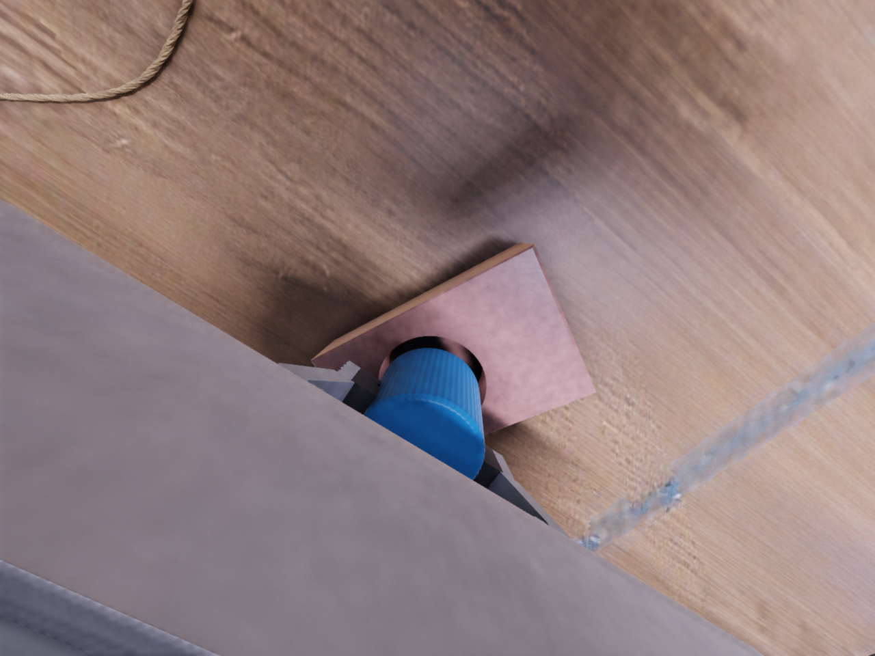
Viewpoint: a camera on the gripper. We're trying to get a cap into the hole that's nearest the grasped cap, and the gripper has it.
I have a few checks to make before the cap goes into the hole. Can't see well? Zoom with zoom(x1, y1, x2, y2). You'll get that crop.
zoom(290, 240, 520, 470)
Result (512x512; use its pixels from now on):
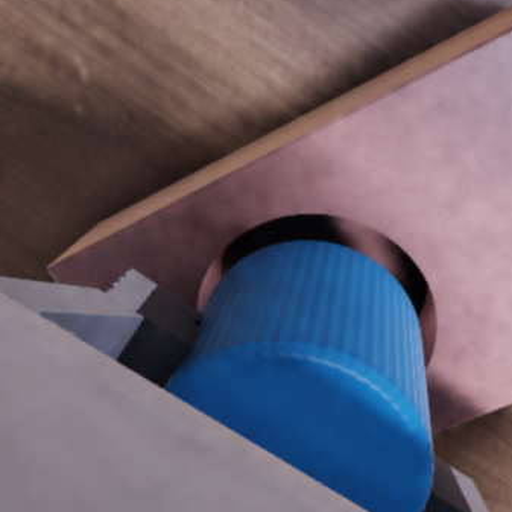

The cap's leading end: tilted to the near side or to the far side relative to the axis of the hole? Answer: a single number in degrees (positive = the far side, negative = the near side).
0

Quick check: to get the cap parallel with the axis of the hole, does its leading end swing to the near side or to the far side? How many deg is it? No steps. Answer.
0 degrees

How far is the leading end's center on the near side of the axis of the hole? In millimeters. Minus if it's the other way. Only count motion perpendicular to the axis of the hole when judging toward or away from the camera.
-1.9

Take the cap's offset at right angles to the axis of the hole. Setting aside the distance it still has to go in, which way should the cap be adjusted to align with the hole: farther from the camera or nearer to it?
Nearer

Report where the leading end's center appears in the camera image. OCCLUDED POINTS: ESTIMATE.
(310, 340)

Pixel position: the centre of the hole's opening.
(315, 327)

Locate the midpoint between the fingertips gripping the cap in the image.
(280, 406)

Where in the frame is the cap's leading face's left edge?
(203, 321)

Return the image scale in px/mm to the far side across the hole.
4.5

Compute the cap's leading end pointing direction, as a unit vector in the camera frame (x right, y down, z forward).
[0.07, -0.33, 0.94]

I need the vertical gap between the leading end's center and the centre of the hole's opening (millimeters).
2.1

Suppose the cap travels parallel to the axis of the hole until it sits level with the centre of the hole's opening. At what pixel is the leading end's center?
(311, 335)

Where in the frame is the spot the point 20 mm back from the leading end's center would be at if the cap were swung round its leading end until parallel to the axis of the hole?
(298, 409)
